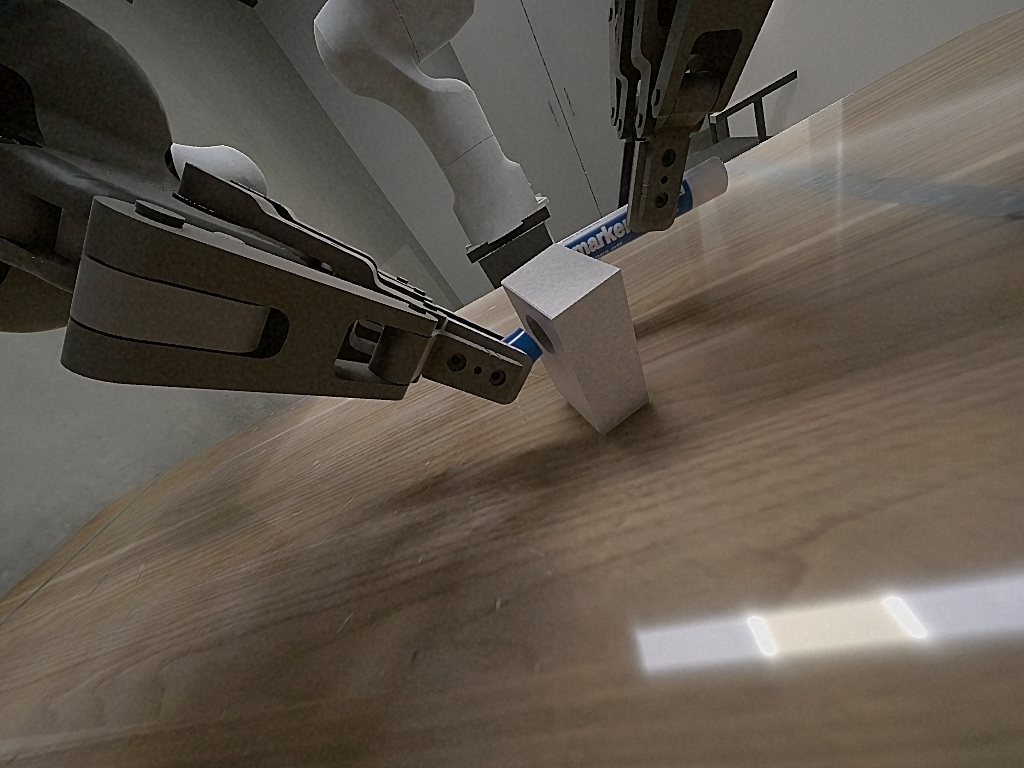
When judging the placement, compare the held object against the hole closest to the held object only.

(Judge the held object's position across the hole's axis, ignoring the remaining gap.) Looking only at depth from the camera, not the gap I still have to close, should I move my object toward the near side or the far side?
Toward the near side.
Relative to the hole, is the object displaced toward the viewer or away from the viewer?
Away from the viewer
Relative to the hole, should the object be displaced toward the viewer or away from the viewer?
Toward the viewer
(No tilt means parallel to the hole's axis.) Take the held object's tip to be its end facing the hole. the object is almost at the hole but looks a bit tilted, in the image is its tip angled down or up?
its tip is angled up.
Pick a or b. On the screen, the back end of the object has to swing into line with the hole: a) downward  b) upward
b
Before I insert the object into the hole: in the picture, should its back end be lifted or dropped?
Lifted
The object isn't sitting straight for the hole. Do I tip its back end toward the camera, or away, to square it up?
Toward
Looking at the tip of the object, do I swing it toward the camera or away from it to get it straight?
Away
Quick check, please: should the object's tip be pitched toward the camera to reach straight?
No
